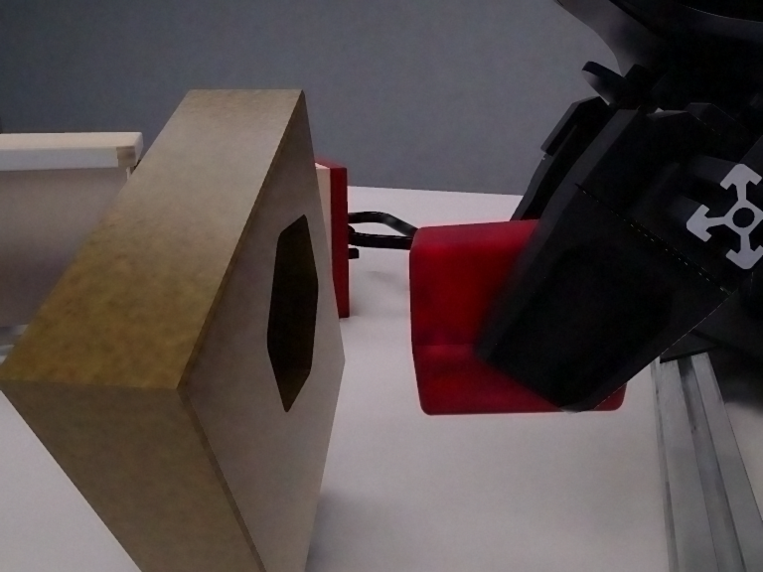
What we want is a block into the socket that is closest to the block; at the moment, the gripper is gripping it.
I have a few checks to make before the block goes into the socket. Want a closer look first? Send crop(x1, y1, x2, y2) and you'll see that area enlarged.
crop(180, 160, 570, 550)
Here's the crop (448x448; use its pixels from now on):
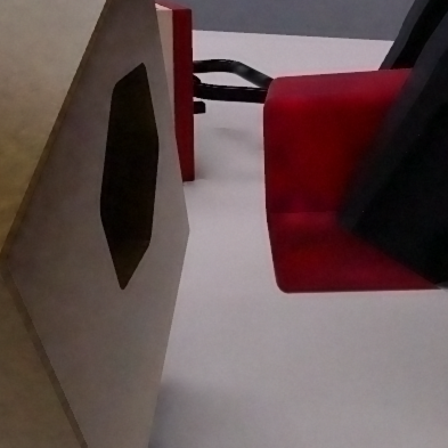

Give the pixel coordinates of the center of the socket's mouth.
(133, 172)

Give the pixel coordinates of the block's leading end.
(272, 182)

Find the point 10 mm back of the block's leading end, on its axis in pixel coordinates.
(323, 180)

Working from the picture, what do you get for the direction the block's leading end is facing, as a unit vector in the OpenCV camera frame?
[-0.99, 0.05, 0.13]

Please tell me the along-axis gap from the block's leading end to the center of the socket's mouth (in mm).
28.1

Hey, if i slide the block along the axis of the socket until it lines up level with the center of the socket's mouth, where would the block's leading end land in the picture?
(133, 176)

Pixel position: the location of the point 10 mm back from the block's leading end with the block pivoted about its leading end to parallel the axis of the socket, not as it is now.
(323, 184)

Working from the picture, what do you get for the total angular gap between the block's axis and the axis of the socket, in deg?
5
